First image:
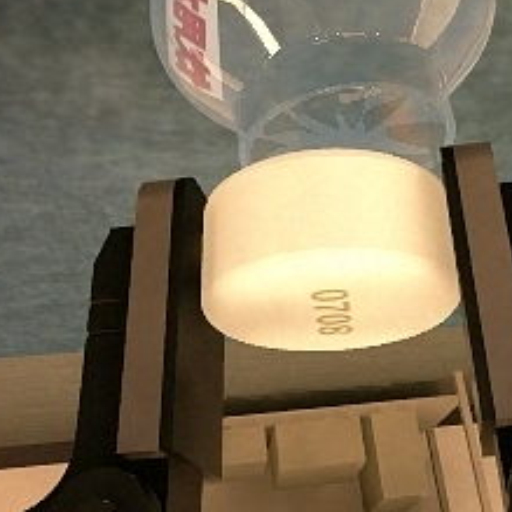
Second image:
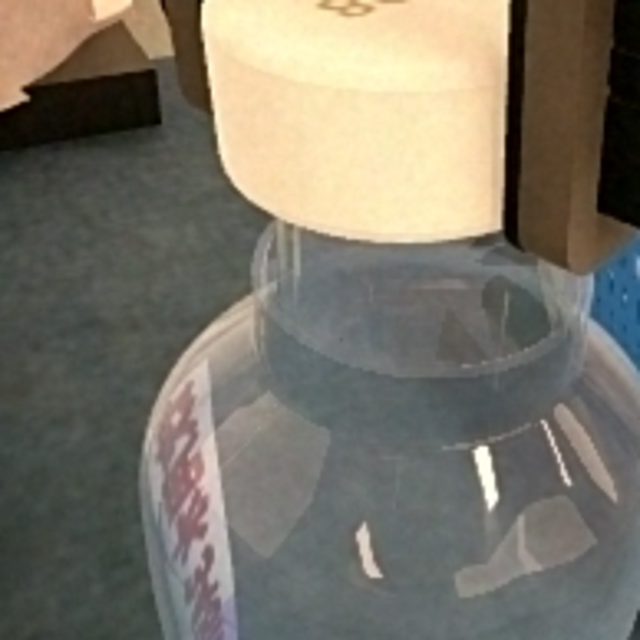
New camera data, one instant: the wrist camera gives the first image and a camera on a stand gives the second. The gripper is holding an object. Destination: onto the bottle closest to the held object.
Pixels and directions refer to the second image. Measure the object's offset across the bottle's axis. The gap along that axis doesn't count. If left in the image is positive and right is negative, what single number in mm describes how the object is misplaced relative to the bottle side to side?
+2.2 mm

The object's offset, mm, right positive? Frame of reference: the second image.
-2.2 mm

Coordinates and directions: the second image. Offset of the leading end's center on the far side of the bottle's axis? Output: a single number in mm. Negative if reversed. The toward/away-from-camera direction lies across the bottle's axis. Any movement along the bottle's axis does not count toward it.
4.5

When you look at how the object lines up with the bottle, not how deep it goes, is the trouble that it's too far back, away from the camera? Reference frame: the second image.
Yes

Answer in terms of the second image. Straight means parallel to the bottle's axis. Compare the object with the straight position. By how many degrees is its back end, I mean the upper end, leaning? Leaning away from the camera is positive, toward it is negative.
+2°

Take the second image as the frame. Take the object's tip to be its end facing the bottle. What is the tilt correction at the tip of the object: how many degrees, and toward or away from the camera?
2° away from the camera
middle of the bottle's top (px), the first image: [356, 191]
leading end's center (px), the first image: [327, 206]
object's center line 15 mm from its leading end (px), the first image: [332, 303]
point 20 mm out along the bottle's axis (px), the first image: [377, 316]
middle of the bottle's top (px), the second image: [431, 199]
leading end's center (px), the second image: [412, 150]
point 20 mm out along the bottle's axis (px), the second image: [446, 4]
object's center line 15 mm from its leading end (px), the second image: [408, 3]
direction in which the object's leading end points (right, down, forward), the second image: [-0.04, 0.83, 0.56]
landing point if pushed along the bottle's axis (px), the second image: [411, 172]
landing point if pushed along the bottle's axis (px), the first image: [324, 190]
